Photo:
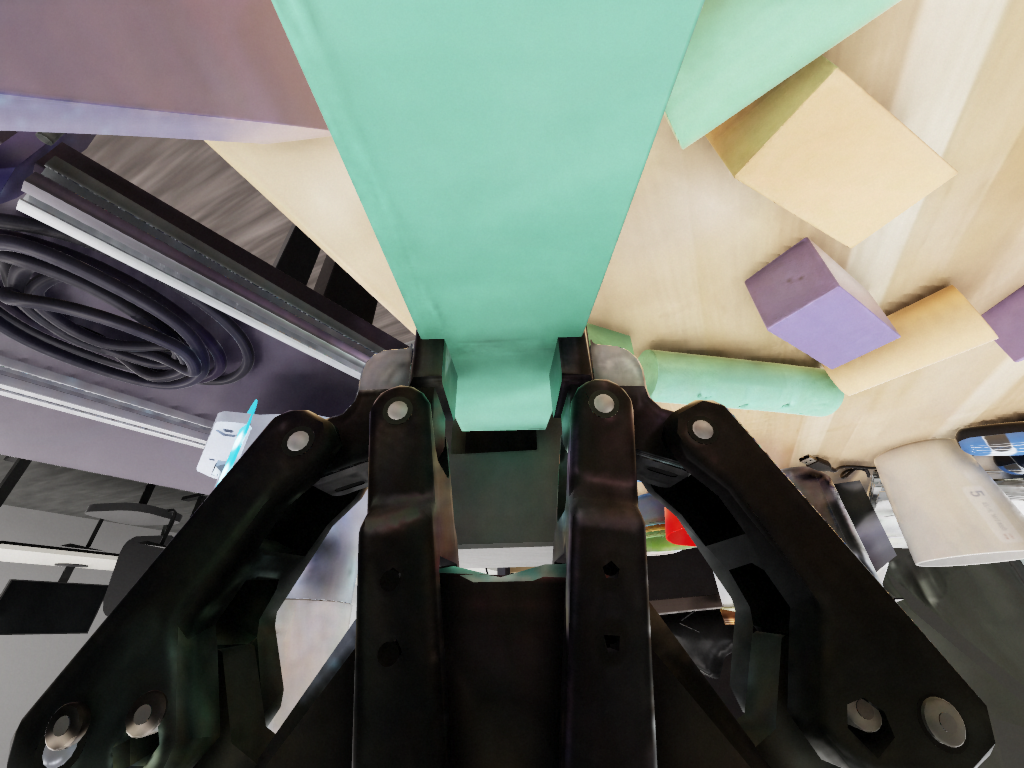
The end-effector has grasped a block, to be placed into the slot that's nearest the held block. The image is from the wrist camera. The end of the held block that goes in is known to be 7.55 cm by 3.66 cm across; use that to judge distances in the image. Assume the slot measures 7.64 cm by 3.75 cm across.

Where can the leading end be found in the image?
(503, 352)
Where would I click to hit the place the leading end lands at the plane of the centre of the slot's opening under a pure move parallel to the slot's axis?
(505, 365)
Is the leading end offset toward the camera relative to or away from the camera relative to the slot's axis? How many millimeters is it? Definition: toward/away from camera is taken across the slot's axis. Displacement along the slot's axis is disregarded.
Away, 6 mm
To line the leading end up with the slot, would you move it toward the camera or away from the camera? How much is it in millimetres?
Toward, 6 mm
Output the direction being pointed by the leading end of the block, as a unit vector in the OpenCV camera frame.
[-0.01, 0.36, 0.93]
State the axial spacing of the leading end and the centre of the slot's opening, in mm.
10 mm
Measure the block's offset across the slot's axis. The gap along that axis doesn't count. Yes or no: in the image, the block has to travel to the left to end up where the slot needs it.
Yes
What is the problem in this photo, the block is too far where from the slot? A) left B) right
B
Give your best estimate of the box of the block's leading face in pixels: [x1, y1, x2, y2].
[461, 284, 546, 431]
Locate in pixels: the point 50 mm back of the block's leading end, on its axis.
(501, 289)
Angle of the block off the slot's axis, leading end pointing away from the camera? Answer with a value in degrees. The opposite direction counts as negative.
13
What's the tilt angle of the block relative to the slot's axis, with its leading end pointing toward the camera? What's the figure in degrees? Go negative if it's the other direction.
-13
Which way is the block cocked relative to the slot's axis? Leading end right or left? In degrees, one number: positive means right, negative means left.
-4
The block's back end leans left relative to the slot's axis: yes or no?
No
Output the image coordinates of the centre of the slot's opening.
(494, 378)
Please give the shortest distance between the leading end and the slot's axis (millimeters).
9 mm
